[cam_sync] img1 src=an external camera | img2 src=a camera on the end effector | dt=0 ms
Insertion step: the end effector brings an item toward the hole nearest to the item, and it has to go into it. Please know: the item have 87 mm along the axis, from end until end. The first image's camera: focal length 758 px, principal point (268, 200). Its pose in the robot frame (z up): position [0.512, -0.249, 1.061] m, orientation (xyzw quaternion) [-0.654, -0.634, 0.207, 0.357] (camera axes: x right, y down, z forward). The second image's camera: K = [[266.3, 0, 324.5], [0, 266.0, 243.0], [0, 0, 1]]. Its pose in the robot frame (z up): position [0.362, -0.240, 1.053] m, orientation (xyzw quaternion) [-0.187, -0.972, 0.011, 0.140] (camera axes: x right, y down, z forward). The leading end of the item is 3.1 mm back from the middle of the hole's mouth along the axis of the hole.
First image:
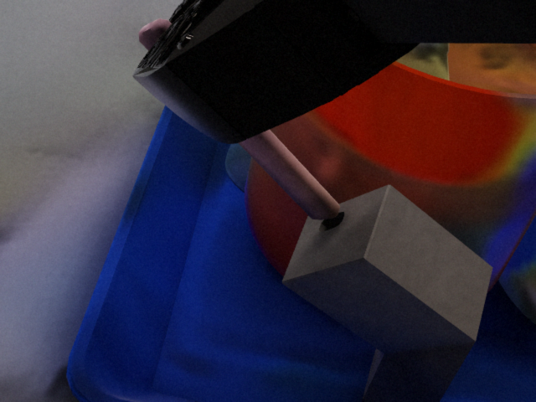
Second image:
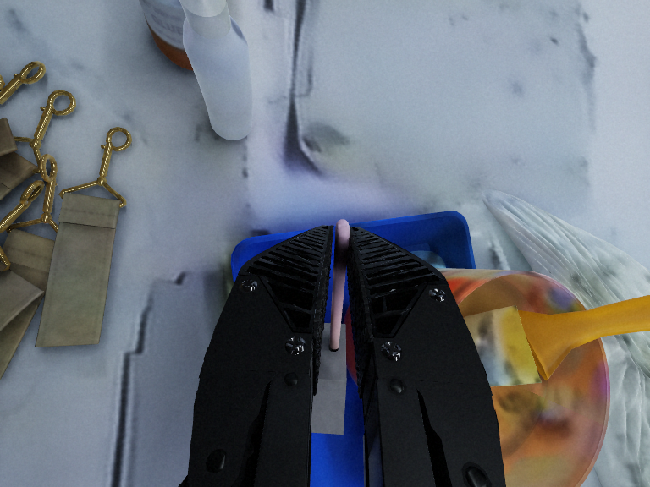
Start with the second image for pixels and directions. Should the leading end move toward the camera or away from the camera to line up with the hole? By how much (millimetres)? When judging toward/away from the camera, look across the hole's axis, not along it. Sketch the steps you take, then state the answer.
The second image: leading end at (334, 341), hole at (333, 343)
The first image: leading end at (328, 214), hole at (331, 222)
Let g be the gap along the axis, d the offset away from the second image's camera, and s the offset to the right in the second image
s ≈ 0.4 mm
In the second image it looks 0.9 mm out along the axis: 0.67 g + 0.74 d = 0.9
In the first image it looks 2.3 mm out along the axis: 0.9 g + 0.36 d + 0.25 s = 2.3
Solving: g = 3.1 mm, d = -1.6 mm
Answer: 1.6 mm away
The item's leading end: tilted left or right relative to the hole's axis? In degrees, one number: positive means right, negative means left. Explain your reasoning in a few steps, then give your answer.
Leading end at (334, 341)
50 mm back along its center line: (338, 286)
If it were straight, that would be at (336, 273)
The difference has a component of 2.4 px right
At about 1.97 px/mm, that's 2.4 / 1.97 = 1.2 mm
Its rear end leans asin(1.2 / 50) = 1° that way, so its leading end points left
Answer: -1
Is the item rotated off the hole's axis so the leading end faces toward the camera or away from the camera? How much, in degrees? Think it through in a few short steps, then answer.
If it were straight, the item would be seen about 43° from end-on
It's seen about 31° from end-on
Its rear end leans 43 - 31 = 12° toward the camera, so its leading end points away from the camera
Answer: 12 degrees away
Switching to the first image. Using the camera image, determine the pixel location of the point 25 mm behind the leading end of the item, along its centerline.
(283, 167)
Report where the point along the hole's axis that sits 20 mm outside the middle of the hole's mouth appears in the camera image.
(287, 188)
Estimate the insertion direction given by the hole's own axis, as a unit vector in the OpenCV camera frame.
[0.75, 0.55, 0.36]
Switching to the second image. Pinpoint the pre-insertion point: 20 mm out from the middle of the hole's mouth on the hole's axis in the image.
(334, 318)
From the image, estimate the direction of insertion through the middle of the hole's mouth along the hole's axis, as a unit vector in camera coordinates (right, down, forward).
[0.00, 0.89, 0.46]
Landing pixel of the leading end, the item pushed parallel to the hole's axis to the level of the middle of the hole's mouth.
(334, 345)
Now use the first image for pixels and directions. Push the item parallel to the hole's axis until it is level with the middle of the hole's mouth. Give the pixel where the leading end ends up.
(334, 219)
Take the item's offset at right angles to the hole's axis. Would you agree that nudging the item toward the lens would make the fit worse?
Yes
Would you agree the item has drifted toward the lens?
Yes
